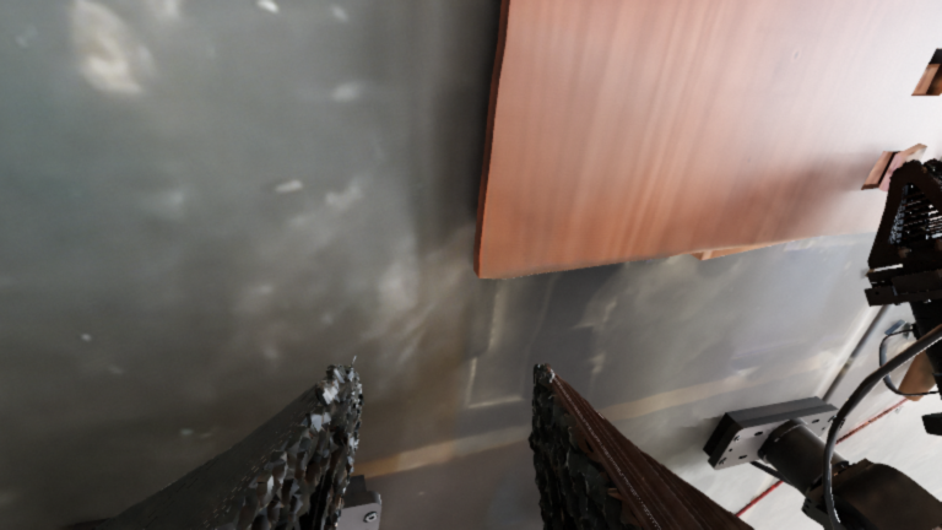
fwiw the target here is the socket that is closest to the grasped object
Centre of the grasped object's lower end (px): [897, 166]
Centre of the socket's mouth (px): [885, 169]
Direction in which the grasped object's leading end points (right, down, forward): [-0.31, -0.58, 0.75]
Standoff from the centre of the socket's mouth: 6.8 mm
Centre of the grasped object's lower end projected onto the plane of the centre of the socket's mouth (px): [888, 164]
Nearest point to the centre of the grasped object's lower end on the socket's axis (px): [894, 172]
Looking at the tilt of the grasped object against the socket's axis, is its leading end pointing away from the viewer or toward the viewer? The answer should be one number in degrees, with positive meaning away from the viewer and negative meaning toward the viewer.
0
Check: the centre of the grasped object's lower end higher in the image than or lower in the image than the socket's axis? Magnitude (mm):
4.4 mm higher
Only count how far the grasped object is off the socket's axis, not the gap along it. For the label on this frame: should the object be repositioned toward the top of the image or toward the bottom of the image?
Bottom
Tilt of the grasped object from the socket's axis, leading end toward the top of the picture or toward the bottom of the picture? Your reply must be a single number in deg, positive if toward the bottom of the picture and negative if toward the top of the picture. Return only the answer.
-7
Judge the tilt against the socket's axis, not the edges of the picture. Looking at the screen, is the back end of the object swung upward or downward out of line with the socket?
downward
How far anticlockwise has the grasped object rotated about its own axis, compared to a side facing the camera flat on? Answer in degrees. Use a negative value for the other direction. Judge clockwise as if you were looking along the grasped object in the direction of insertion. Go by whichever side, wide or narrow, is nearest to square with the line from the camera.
33
